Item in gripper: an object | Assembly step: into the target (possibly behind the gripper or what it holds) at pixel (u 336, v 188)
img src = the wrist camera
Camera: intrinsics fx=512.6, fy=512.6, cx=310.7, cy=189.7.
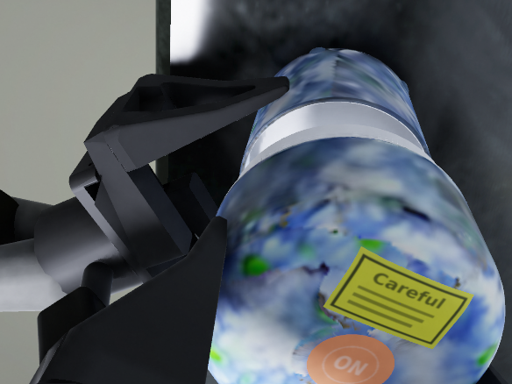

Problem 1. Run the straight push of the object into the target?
No. Move the object 1.2 mm left and 13.8 mm to the far side. Then guide it straight in.
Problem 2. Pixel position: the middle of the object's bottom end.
[339, 226]
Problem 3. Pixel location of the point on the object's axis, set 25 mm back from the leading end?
[343, 272]
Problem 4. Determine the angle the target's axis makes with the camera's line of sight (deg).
33.2 degrees
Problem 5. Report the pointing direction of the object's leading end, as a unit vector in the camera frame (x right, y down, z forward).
[0.00, -0.53, 0.85]
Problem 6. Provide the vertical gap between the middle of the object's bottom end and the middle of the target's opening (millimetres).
46.2 mm
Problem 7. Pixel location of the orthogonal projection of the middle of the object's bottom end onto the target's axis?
[337, 255]
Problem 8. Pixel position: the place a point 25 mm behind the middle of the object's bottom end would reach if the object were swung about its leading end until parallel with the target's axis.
[341, 274]
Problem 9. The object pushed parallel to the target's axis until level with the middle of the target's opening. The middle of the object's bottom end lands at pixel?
[338, 162]
